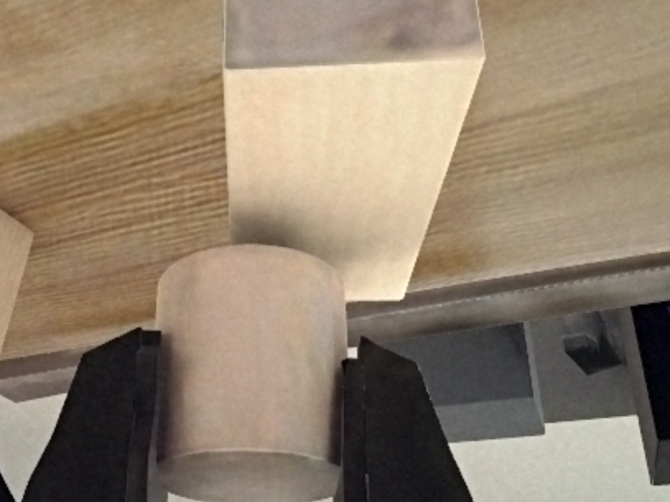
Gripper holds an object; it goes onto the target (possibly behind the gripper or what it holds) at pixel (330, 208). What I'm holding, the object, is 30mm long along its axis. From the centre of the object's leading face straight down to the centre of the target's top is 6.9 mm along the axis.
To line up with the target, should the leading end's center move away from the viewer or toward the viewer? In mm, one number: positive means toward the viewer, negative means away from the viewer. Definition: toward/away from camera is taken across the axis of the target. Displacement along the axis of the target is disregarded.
+11.6
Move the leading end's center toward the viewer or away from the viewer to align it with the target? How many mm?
11.6 mm toward
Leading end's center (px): [250, 290]
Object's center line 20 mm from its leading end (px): [249, 413]
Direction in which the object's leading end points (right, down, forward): [0.05, -0.90, 0.44]
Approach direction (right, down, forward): [0.06, -0.90, 0.44]
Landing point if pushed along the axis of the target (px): [250, 251]
